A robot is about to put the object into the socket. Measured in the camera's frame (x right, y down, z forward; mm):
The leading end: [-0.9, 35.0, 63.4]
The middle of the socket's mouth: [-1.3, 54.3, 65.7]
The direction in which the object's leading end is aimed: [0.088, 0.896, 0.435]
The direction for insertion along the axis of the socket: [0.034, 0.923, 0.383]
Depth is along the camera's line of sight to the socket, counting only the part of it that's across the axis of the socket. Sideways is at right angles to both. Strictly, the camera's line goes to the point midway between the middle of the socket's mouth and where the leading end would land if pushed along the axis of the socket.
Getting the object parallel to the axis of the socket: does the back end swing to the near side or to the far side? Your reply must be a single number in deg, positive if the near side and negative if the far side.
-3

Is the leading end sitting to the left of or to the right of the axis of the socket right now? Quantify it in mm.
1 mm right

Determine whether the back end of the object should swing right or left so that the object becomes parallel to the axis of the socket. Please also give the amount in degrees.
3° right

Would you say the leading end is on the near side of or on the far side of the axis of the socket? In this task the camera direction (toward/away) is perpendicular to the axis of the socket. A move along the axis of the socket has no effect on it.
far side
